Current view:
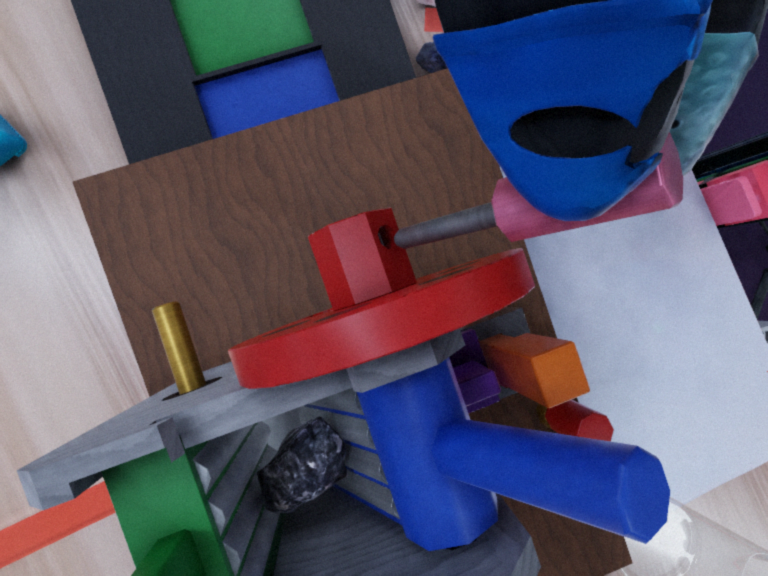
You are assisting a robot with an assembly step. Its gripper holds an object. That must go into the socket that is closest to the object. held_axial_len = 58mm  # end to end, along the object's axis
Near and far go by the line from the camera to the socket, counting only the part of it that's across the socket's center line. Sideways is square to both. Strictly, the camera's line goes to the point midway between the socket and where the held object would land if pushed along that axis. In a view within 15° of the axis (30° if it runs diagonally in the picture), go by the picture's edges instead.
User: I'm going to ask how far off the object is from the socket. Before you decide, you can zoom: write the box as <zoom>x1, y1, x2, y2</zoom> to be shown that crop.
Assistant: <zoom>330, 130, 520, 320</zoom>
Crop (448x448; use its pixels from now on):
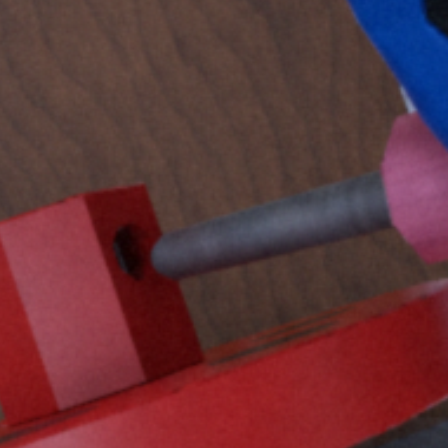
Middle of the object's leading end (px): (160, 259)
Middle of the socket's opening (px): (135, 251)
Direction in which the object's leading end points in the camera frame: [-0.69, 0.11, 0.72]
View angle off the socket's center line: 45°

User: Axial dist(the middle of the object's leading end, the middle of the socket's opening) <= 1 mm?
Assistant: Yes
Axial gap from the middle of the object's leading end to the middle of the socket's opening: 0.09 cm
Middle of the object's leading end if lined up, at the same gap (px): (141, 249)
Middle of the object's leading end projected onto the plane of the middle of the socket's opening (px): (154, 262)

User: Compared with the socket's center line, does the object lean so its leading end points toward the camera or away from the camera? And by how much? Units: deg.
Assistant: 1° toward

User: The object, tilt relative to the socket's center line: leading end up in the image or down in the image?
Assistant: Up

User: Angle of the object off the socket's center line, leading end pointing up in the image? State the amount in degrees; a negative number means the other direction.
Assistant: 6

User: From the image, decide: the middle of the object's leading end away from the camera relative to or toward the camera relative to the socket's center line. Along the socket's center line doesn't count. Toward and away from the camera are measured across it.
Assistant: Away

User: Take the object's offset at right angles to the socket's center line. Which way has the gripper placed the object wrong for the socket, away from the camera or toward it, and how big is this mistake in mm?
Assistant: Away from the camera, 1.9 mm.
